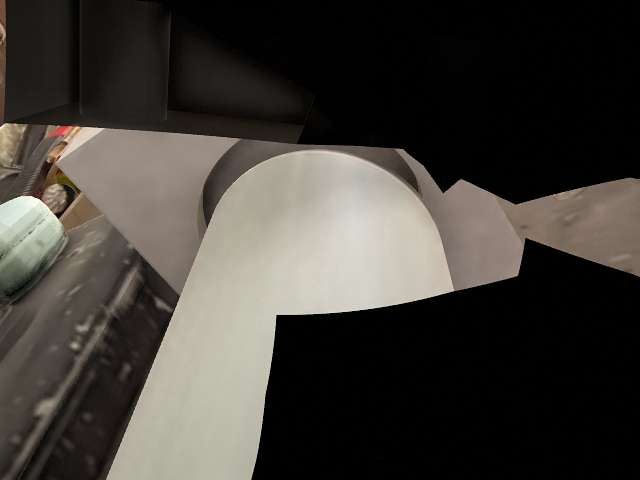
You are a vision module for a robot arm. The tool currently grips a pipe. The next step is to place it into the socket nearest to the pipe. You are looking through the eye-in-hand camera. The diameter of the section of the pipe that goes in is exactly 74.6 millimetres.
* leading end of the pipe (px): (323, 259)
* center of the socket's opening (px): (312, 228)
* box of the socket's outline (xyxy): [197, 118, 426, 320]
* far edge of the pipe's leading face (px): (328, 353)
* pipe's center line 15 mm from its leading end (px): (321, 284)
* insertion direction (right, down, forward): [-0.03, -0.49, 0.87]
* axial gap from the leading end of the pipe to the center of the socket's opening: 12 mm
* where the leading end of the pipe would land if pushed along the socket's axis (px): (322, 240)
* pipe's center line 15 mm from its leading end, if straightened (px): (325, 285)
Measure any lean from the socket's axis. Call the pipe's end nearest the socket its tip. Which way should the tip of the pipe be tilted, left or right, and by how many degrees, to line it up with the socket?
Left, 4 degrees
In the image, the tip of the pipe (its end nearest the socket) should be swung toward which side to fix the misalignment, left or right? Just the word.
left
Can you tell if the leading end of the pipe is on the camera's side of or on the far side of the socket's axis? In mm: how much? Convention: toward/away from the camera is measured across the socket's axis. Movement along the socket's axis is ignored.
5 mm to the far side
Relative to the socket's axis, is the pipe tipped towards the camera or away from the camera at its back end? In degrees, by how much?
1 deg towards
